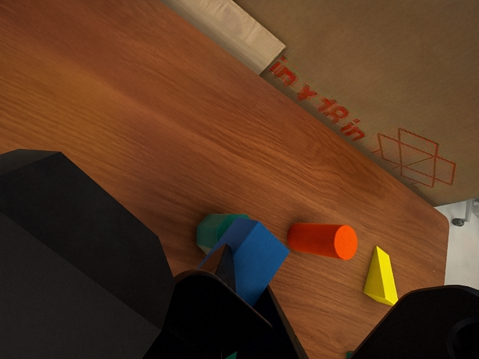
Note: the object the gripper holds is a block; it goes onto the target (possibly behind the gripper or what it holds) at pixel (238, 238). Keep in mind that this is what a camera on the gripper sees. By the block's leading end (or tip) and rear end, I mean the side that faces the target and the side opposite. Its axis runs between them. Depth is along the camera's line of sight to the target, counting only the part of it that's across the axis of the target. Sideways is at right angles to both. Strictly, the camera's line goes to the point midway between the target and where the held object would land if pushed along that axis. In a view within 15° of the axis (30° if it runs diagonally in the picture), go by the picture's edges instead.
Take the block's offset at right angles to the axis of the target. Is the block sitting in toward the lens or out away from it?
in
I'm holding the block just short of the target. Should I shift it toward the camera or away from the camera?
I should shift it away from the camera.
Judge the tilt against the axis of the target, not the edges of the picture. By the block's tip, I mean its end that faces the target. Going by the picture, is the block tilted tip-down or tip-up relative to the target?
tip-up
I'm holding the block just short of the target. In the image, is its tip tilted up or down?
Up
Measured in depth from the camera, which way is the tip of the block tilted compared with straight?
Away from the camera
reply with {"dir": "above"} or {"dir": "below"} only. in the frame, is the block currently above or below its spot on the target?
{"dir": "below"}
